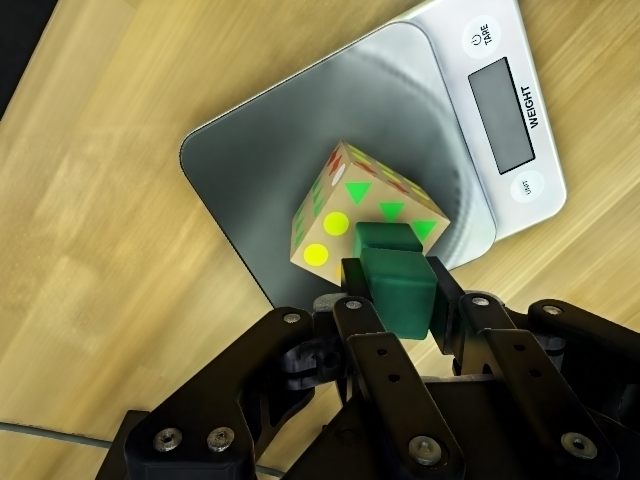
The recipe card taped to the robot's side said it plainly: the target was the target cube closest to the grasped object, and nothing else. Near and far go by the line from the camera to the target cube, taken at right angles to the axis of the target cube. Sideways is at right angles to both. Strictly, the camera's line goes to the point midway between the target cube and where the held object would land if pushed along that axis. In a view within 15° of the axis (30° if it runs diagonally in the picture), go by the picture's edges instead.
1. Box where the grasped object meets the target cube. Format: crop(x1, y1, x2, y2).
crop(320, 210, 470, 360)
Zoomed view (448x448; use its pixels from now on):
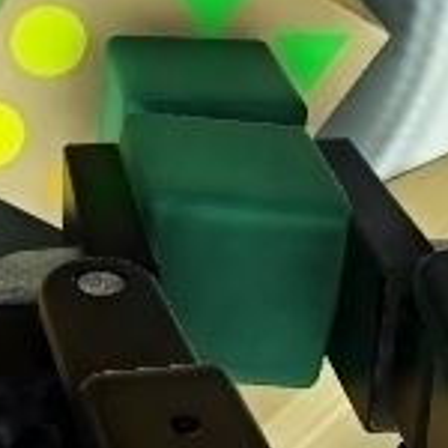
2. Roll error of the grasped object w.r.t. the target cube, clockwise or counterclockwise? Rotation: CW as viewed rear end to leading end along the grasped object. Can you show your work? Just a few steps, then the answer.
Across its leading end, its midline runs from (108, 189) to (289, 205)
Matched to the target cube, that would run from (107, 195) to (290, 200)
So it's rolled about 4° clockwise
=> clockwise
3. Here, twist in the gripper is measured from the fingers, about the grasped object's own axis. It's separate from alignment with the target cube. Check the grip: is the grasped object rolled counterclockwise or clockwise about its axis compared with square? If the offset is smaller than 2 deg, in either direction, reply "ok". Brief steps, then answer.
Across its leading end, its midline runs from (108, 189) to (289, 205)
Square in the fingers, that would run from (107, 200) to (291, 195)
So it's rolled about 7° clockwise
=> clockwise
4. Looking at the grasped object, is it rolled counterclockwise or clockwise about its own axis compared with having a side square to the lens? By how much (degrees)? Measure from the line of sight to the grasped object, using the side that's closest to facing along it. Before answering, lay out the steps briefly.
Across its leading end, its midline runs from (108, 189) to (289, 205)
Square to the camera, that would run from (112, 228) to (287, 166)
So it's rolled about 28° clockwise
=> clockwise, 28 deg
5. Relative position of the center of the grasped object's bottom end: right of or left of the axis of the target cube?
left
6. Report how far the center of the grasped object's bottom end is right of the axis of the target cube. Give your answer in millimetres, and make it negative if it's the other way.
-1.9
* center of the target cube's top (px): (209, 185)
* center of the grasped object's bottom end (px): (199, 197)
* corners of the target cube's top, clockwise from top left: (128, 101), (311, 107), (284, 265), (111, 260)
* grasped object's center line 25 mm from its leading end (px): (237, 298)
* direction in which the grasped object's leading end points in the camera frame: [-0.03, -0.40, 0.91]
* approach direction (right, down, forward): [-0.04, -0.41, 0.91]
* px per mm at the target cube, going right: 7.2
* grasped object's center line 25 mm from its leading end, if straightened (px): (237, 299)
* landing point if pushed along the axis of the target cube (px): (195, 187)
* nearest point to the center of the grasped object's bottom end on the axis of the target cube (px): (213, 195)
